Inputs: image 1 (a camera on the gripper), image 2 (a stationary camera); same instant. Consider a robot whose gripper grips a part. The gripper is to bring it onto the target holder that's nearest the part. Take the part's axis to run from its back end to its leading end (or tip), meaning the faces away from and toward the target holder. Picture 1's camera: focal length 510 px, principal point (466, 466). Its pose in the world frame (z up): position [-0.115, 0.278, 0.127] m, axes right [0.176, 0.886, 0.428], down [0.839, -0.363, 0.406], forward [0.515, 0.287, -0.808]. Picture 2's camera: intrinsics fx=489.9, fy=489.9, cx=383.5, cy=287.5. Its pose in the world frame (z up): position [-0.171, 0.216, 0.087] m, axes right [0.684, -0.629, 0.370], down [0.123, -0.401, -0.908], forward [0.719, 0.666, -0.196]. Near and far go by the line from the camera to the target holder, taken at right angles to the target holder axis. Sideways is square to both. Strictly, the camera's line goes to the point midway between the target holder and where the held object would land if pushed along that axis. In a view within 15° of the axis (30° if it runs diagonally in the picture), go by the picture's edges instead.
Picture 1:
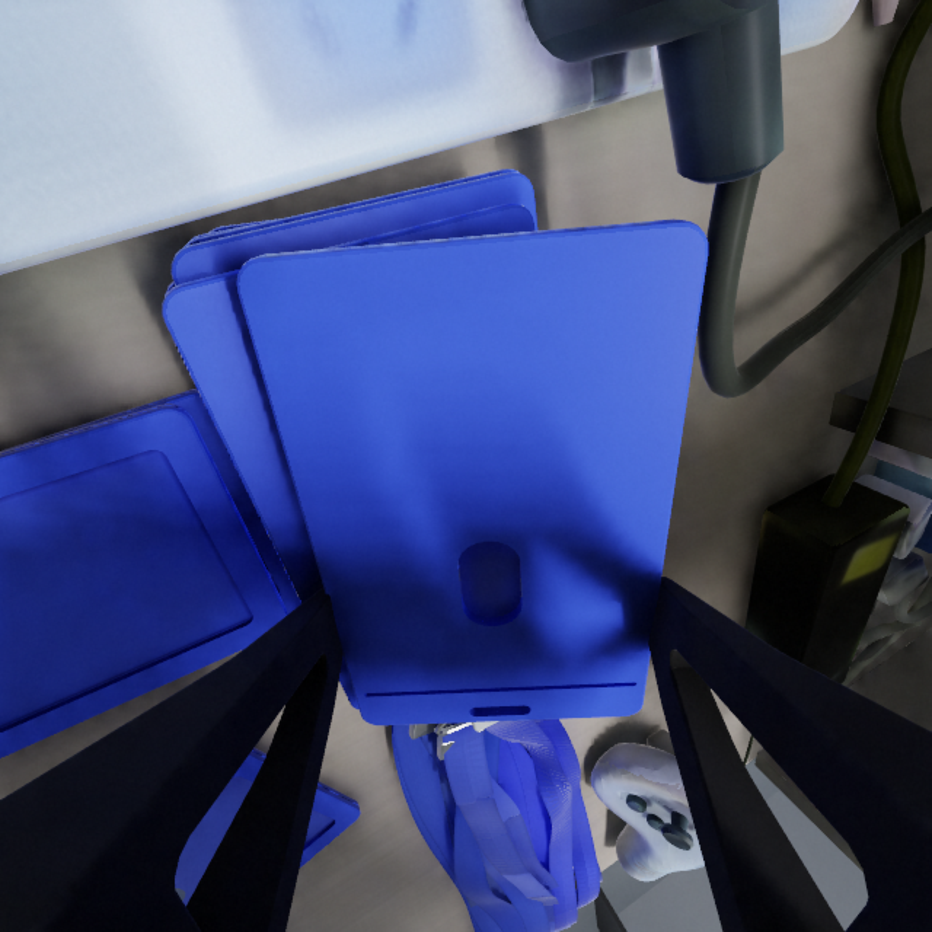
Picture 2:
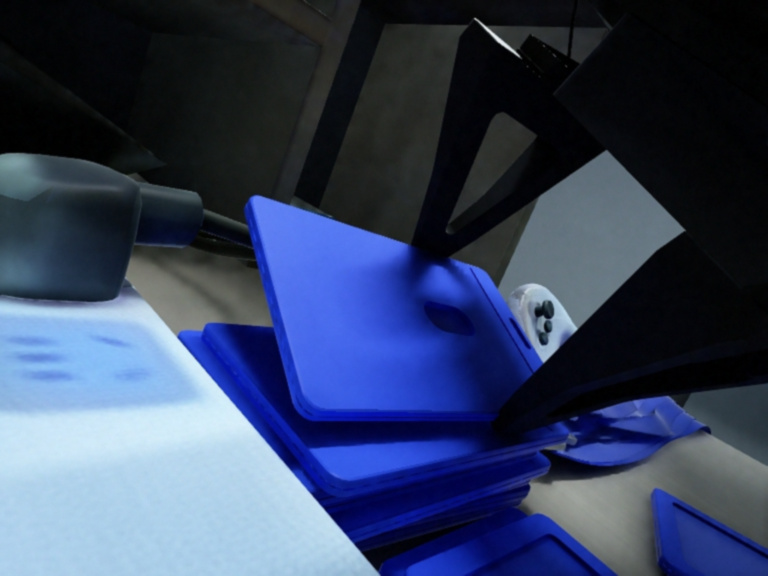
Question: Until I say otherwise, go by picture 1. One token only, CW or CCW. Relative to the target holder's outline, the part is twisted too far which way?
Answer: CW

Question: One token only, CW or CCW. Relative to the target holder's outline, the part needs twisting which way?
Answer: CCW

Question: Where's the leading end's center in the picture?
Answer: (487, 533)

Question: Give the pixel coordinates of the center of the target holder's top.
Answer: (430, 498)

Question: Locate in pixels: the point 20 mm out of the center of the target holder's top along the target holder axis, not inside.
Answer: (468, 545)

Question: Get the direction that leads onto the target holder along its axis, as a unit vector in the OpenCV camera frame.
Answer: [-0.43, -0.41, 0.81]

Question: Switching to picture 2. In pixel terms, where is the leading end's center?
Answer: (420, 323)

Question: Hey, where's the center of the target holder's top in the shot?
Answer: (407, 382)

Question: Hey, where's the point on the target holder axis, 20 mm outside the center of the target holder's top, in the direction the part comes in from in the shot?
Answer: (432, 325)

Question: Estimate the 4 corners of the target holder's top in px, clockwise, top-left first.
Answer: (198, 319), (436, 338), (576, 432), (338, 485)

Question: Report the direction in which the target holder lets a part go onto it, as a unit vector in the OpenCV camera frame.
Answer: [-0.37, 0.91, 0.20]

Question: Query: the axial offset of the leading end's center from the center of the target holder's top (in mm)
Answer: 19 mm

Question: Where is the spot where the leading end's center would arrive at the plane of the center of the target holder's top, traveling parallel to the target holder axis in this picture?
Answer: (398, 374)

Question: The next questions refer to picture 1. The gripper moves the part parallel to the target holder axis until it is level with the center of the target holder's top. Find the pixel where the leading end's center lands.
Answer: (450, 492)

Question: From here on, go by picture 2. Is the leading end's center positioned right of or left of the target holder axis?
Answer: Left

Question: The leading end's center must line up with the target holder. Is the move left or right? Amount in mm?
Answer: Right, 4 mm
